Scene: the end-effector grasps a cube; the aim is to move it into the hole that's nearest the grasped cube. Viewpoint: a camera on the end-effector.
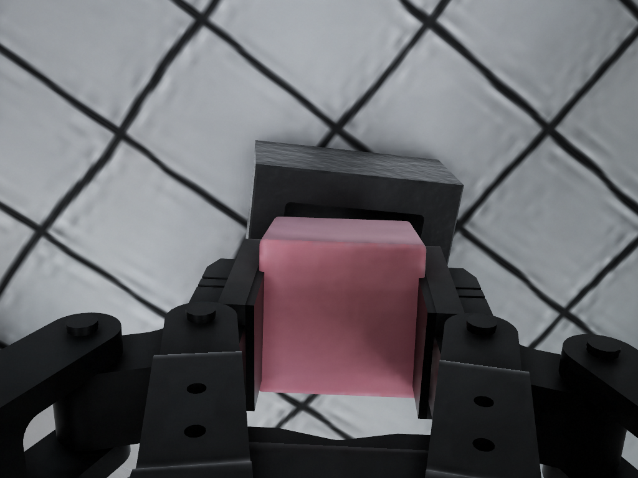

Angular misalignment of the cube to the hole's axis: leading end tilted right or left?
right
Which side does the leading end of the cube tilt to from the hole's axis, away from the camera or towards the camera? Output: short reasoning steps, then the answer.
If it were straight, the cube would be seen about 25° from end-on
It's seen about 13° from end-on
Its tail end leans 25 - 13 = 12° towards the camera, so its leading end points away from the camera
Final answer: away
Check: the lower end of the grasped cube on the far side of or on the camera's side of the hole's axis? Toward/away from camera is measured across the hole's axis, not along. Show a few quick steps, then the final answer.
Leading end at (340, 282), hole at (346, 271)
Gap along the axis ≈ 11.6 mm
Pushed straight in, it lands at (334, 264)
Its miss has a component of 10.2 px towards the camera
Scale that way ≈ 3.53 px/mm
Offset = 10.2 / 3.53 = 2.9 mm
Final answer: camera's side
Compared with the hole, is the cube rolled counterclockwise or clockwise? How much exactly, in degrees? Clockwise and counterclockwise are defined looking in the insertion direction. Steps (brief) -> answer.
Across its leading end, its midline runs from (272, 280) to (407, 285)
Matched to the hole, that would run from (273, 274) to (406, 291)
So it's rolled about 5° counterclockwise
Final answer: counterclockwise, 5 deg
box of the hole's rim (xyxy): [270, 201, 425, 336]
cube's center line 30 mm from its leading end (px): (339, 317)
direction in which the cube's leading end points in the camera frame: [0.03, -0.17, 0.98]
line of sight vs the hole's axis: 24 deg
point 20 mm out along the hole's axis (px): (356, 305)
